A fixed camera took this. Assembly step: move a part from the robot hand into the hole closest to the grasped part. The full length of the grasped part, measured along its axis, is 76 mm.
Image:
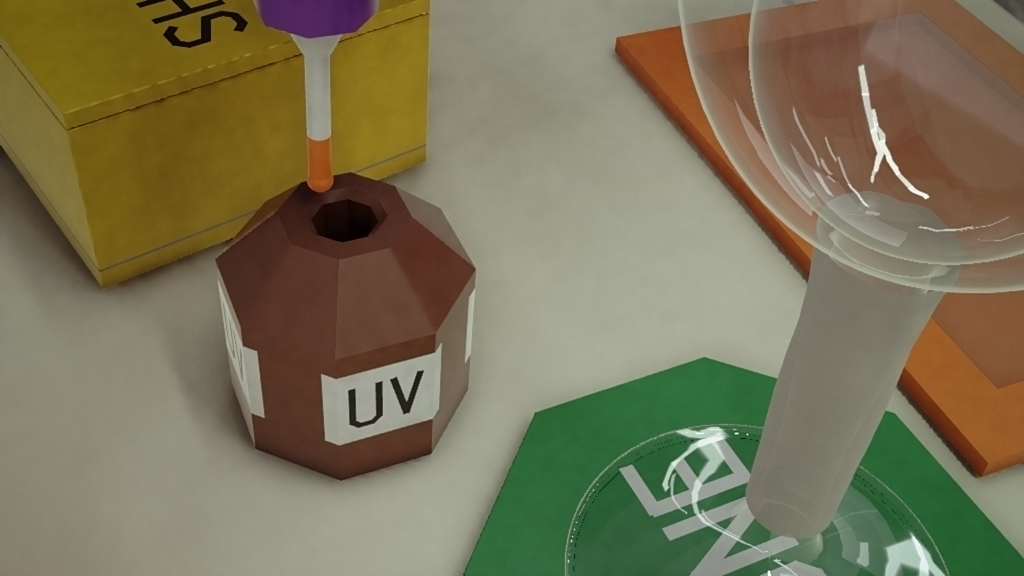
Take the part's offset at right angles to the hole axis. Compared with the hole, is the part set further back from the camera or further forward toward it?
Further back
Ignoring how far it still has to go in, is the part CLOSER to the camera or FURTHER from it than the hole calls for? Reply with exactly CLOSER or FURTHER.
FURTHER
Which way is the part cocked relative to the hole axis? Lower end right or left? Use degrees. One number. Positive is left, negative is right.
1
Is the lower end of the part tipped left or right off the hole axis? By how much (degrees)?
Left, 1 degree
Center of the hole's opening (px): x=344, y=214
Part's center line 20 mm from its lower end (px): x=317, y=93
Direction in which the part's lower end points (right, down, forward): [-0.09, 0.73, 0.67]
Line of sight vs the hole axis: 50 degrees
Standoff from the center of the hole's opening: 2.9 mm
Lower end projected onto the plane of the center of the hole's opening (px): x=321, y=202
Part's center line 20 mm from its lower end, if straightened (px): x=315, y=95
